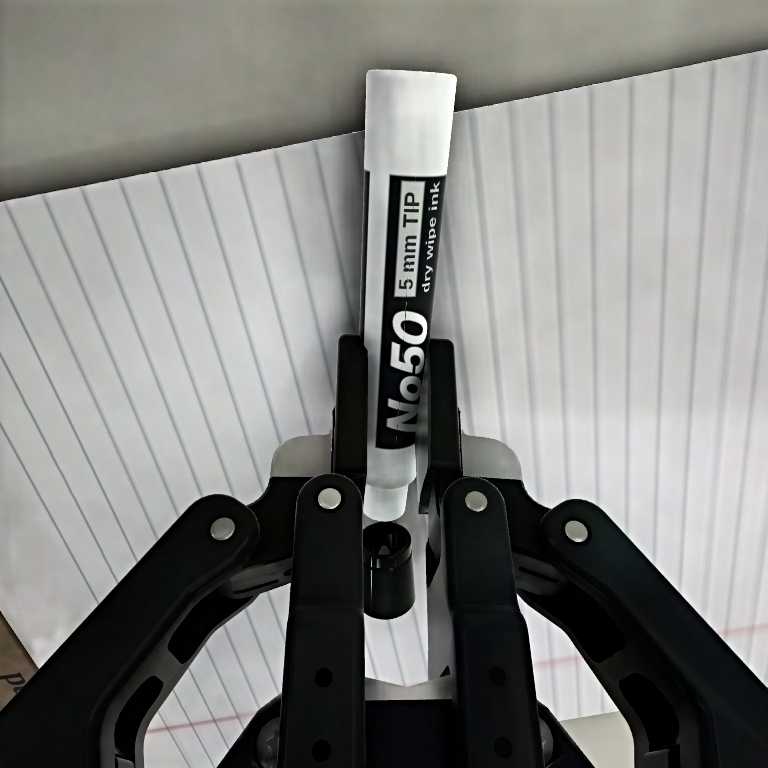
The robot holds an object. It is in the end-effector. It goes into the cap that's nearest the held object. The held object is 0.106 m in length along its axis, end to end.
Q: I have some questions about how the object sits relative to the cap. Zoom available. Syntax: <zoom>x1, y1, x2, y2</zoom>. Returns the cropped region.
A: <zoom>230, 360, 480, 610</zoom>
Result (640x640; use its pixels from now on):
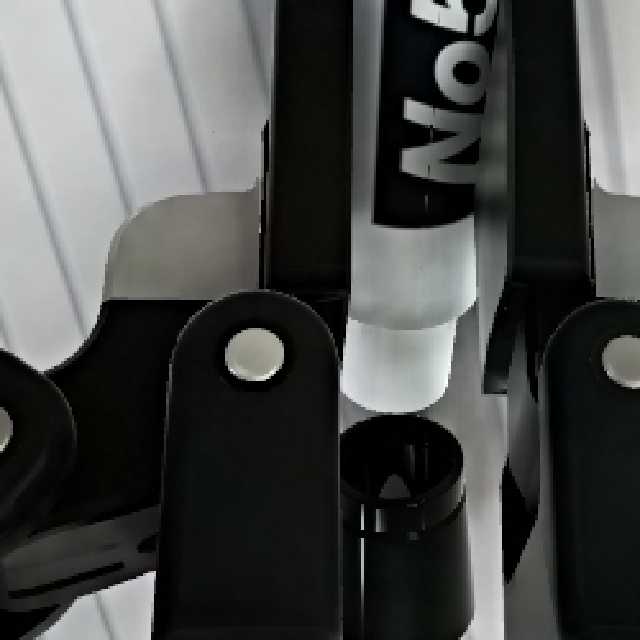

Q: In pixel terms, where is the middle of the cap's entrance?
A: [394, 457]

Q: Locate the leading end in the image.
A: [392, 376]

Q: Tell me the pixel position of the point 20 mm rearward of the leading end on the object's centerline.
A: [402, 220]

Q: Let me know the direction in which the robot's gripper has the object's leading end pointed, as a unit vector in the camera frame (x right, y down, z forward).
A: [-0.05, 0.89, 0.45]

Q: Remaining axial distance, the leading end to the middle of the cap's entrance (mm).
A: 10.9 mm

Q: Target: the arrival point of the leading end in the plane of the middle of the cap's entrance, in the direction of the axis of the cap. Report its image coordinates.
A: [395, 454]

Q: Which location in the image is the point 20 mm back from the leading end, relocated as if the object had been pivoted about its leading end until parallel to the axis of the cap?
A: [387, 219]

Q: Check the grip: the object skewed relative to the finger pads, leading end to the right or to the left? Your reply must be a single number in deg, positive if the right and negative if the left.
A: 1

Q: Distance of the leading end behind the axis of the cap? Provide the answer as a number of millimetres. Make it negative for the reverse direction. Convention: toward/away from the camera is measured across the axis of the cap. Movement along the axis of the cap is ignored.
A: 0.4

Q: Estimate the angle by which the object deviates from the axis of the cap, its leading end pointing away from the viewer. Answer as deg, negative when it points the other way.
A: 0

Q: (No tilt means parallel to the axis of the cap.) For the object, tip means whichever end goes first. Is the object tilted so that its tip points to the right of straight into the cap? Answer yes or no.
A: no

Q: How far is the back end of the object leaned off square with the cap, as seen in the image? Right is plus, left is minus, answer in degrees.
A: 4°

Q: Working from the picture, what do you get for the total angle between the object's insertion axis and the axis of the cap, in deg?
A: 4 degrees
